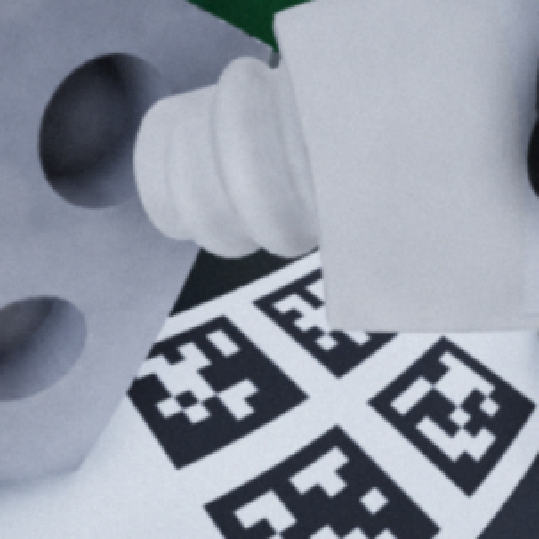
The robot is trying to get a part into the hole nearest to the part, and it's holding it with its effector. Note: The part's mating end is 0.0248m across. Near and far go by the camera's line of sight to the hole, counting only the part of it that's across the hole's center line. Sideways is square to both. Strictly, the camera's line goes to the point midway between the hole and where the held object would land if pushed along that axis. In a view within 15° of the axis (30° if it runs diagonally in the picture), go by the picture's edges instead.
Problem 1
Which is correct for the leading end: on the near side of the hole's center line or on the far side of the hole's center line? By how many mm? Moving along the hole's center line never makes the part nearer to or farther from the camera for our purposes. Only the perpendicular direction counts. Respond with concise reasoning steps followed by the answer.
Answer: Leading end at (178, 168), hole at (111, 134)
Gap along the axis ≈ 15.8 mm
Pushed straight in, it lands at (119, 137)
Its miss has a component of 8.2 px to the far side
Scale that way ≈ 4.81 px/mm
Offset = 8.2 / 4.81 = 1.7 mm
Final answer: 1.7 mm to the far side

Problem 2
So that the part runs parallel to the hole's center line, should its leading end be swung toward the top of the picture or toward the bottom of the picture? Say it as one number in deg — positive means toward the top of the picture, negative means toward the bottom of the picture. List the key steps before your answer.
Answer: Leading end at (178, 168)
30 mm back along its center line: (385, 135)
If it were straight, that would be at (350, 264)
The difference has a component of 134.5 px toward the top of the picture
At about 9.7 px/mm, that's 134.5 / 9.7 = 13.9 mm
Its back end leans asin(13.9 / 30) = 28° that way, so its leading end points toward the bottom of the picture
Final answer: 28

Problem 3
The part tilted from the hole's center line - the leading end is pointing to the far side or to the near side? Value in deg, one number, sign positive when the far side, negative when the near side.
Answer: -3

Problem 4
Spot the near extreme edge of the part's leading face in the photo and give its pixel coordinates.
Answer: (133, 141)

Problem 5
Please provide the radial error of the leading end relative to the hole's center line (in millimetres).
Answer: 1.7
